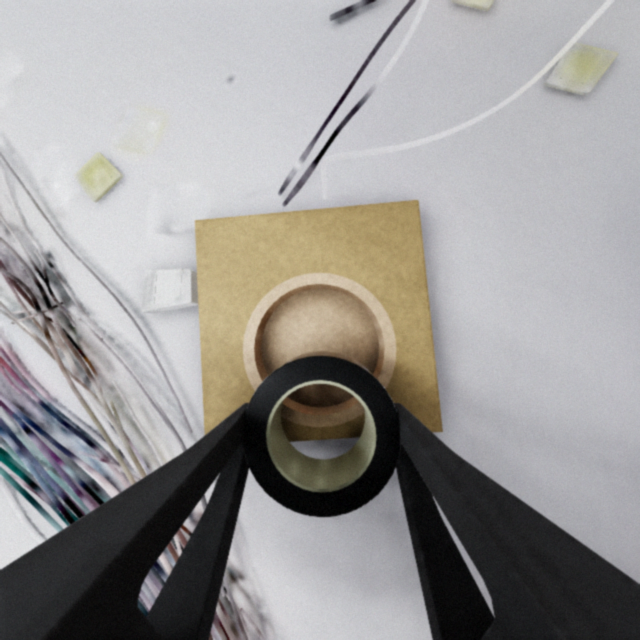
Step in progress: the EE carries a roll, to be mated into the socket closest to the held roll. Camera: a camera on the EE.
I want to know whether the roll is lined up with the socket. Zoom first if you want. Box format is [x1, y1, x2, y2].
[120, 250, 510, 640]
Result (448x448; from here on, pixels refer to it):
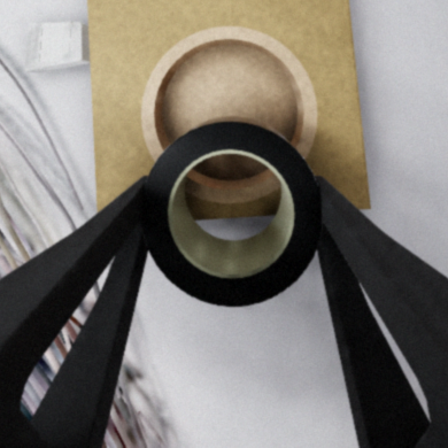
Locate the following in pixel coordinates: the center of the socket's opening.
[228, 113]
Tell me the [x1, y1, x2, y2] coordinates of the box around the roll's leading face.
[159, 116, 307, 266]
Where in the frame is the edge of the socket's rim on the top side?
[228, 38]
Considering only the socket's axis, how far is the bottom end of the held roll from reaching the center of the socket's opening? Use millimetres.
Unclear from nearly end-on: about 0 to 12 mm. A look from the side would help.
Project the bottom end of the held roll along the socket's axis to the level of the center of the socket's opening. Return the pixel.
[232, 188]
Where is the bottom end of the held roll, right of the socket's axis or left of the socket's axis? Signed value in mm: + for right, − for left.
2
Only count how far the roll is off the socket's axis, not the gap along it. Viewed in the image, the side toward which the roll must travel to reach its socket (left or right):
Left
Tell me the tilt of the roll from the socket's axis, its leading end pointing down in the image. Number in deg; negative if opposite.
-1
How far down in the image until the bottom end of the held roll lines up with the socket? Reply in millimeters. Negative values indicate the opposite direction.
-29
